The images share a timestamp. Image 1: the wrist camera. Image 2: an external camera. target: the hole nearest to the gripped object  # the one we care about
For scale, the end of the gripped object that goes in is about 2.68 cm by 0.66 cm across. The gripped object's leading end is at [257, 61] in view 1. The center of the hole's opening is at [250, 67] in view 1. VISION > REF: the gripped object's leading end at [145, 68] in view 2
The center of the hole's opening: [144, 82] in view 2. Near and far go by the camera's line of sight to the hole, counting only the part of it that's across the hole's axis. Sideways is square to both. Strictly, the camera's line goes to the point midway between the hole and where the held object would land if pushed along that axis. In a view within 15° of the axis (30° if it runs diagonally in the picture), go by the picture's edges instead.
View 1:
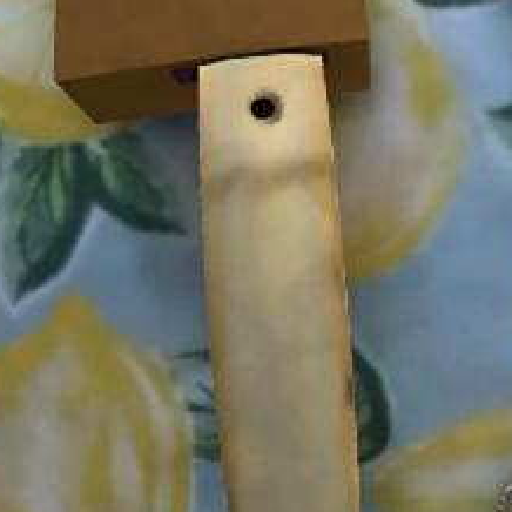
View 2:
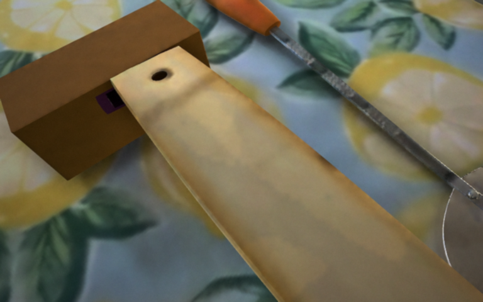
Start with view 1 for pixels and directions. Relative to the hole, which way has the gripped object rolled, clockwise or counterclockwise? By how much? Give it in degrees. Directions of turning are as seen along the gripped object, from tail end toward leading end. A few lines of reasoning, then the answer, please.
Across its leading end, its midline runs from [200, 67] to [316, 55]
Matched to the hole, that would run from [200, 69] to [315, 53]
So it's rolled about 3° clockwise
So: clockwise, 3°
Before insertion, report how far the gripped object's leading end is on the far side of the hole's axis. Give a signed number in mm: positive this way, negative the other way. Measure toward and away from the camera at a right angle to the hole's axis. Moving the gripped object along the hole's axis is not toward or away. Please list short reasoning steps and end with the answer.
View 1: leading end at [257, 61], hole at [250, 67]
View 2: leading end at [145, 68], hole at [144, 82]
Let g be the gap along the axis, d the offset away from view 1's camera, and s the offset to the right in view 1
s ≈ 1.7 mm
In view 1 it looks -1.3 mm out along the axis: 0.91 g + 0.42 d = -1.3
In view 2 it looks -3.3 mm out along the axis: 0.59 g + 0.77 d + 0.25 s = -3.3
Solving: g = 1.2 mm, d = -5.8 mm
So: -5.8
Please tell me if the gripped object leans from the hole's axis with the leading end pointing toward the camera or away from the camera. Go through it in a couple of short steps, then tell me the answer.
If it were straight, the gripped object would be seen about 65° from end-on
It's seen about 60° from end-on
Its tail end leans 65 - 60 = 5° toward the camera, so its leading end points away from the camera
So: away
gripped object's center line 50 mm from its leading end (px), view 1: [276, 288]
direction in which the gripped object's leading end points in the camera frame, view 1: [-0.10, -0.97, 0.22]
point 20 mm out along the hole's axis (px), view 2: [170, 111]
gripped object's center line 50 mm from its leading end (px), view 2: [224, 145]
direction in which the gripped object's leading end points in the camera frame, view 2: [-0.58, -0.54, 0.61]
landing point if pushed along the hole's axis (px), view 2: [144, 67]
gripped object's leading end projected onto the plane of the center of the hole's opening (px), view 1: [257, 55]
